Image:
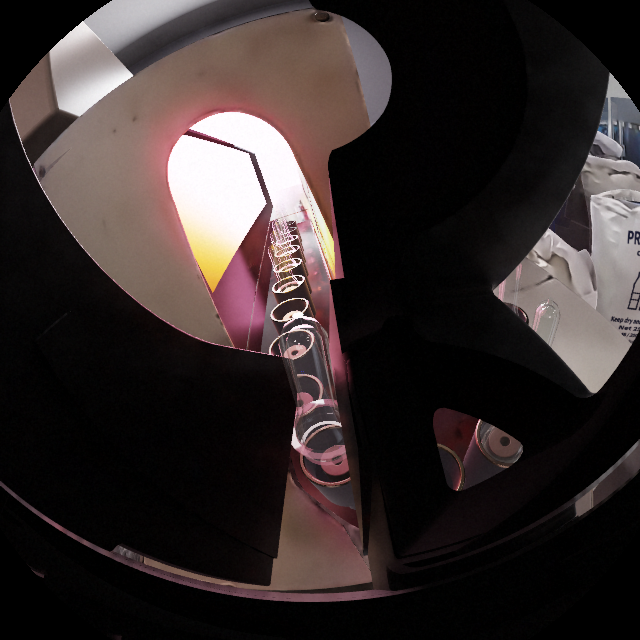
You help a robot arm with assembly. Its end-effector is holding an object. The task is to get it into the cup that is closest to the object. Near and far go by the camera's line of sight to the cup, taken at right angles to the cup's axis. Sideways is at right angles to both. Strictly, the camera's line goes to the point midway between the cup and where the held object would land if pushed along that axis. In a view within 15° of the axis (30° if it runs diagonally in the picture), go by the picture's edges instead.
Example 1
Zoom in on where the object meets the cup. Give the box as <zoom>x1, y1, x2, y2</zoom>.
<zoom>190, 300, 510, 620</zoom>
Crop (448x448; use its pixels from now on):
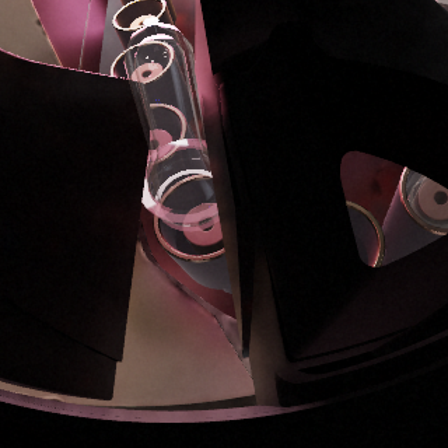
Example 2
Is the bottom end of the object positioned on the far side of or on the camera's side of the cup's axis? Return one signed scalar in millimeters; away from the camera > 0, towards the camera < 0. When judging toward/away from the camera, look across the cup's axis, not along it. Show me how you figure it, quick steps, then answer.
Lower end at (192, 198), cup at (200, 214)
Gap along the axis ≈ 19.5 mm
Pushed straight in, it lands at (205, 221)
Its miss has a component of 8.1 px towards the camera
Scale that way ≈ 2.25 px/mm
Offset = 8.1 / 2.25 = 3.6 mm
=> -3.6
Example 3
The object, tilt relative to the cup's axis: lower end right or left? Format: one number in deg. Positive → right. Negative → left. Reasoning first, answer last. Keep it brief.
Lower end at (192, 198)
50 mm back along its center line: (166, 92)
If it were straight, that would be at (139, 101)
The difference has a component of 27.9 px right
At about 4.16 px/mm, that's 27.9 / 4.16 = 6.7 mm
Its back end leans asin(6.7 / 50) = 8° that way, so its lower end points left
=> -8
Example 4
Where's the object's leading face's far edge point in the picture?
(177, 172)
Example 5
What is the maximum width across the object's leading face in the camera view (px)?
75 px
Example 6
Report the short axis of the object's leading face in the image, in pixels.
62 px
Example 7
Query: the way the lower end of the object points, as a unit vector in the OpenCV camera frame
[0.14, 0.83, 0.53]
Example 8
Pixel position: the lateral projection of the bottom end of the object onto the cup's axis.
(187, 191)
